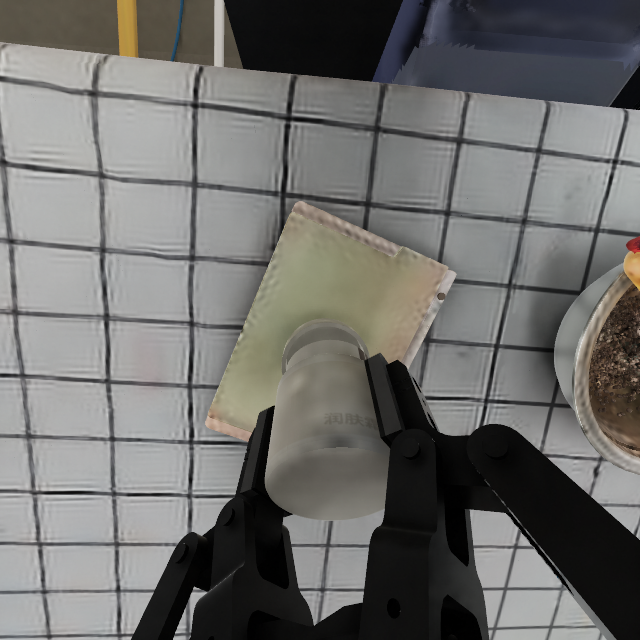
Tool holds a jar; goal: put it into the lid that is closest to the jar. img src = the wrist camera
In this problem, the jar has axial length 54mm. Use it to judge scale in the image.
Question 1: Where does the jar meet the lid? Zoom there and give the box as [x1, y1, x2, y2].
[170, 280, 410, 520]
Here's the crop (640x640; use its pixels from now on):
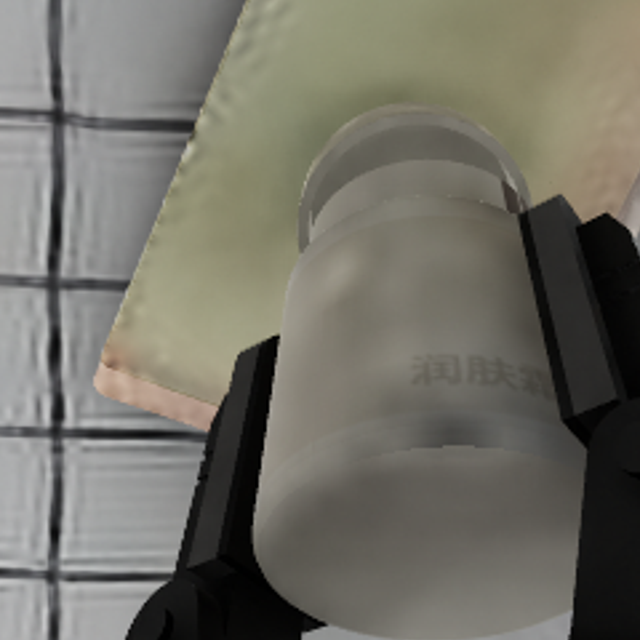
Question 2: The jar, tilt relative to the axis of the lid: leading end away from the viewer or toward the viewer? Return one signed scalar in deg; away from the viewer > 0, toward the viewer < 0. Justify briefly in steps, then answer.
If it were straight, the jar would be seen about 22° from end-on
It's seen about 44° from end-on
Its tail end leans 44 - 22 = 22° away from the viewer, so its leading end points toward the viewer
Answer: -22
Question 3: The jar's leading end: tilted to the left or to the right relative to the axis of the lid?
Right
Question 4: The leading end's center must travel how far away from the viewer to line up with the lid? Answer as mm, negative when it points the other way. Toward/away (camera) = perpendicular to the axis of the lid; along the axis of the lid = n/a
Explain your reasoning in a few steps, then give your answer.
Leading end at (424, 251), lid at (417, 229)
Gap along the axis ≈ 10.8 mm
Pushed straight in, it lands at (419, 230)
Its miss has a component of 1.2 px away from the viewer
Scale that way ≈ 4.83 px/mm
Offset = 1.2 / 4.83 = 0.2 mm
Answer: -0.2
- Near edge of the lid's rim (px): (389, 127)
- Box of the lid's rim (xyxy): [308, 124, 524, 330]
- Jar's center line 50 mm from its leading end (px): (442, 529)
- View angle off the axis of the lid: 21°
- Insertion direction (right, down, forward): [-0.07, -0.18, 0.98]
